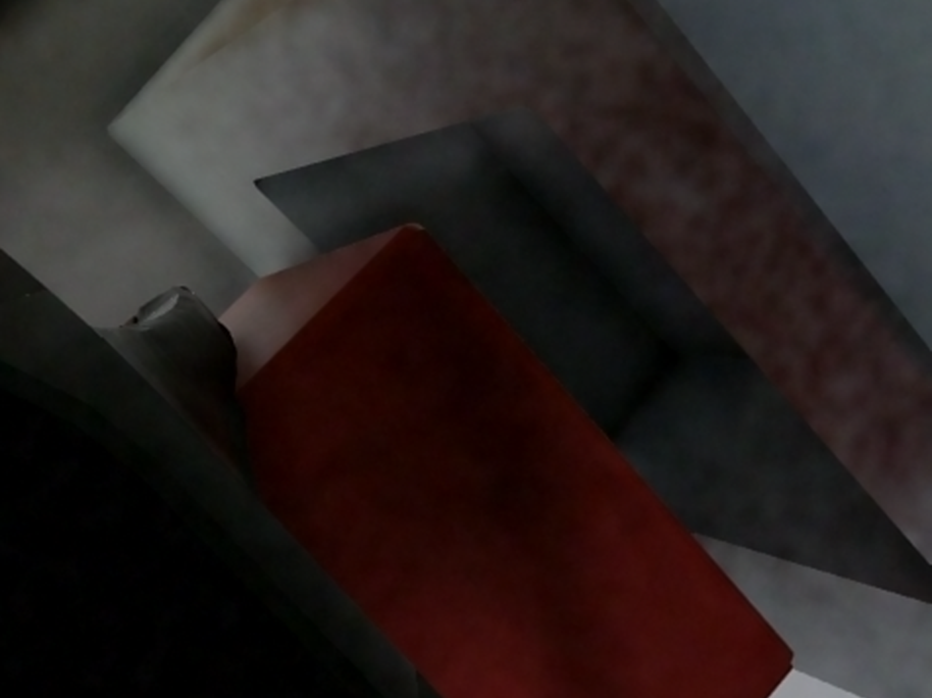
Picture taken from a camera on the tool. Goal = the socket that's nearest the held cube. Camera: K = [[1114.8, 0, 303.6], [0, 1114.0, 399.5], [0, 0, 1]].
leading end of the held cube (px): (489, 434)
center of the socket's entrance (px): (555, 364)
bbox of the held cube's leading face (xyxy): [263, 213, 807, 661]
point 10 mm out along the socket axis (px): (484, 456)
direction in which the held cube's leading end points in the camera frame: [0.69, -0.70, 0.18]
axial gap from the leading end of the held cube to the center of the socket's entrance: 0.40 cm
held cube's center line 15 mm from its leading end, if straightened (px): (397, 553)
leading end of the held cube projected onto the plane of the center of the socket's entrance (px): (513, 403)
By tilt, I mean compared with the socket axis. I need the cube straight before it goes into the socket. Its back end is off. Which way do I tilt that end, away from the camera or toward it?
Away from the camera.
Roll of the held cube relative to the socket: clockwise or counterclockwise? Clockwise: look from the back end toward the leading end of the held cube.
counterclockwise
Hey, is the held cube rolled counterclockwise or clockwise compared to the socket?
counterclockwise
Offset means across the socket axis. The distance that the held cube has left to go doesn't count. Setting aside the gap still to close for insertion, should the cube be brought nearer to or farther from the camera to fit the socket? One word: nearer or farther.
nearer
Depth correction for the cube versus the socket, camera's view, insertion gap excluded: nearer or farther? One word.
nearer
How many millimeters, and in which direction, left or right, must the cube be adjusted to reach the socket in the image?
0.8 mm, right
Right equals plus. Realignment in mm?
0.8 mm
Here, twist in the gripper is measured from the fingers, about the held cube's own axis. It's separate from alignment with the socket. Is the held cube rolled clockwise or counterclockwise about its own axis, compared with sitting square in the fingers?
counterclockwise
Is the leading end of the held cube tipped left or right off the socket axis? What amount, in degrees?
5 degrees right
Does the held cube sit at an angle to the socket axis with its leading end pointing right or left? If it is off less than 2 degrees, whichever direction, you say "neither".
right
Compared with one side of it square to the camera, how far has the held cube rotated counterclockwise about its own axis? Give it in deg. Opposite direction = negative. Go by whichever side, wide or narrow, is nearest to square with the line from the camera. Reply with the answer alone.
-20
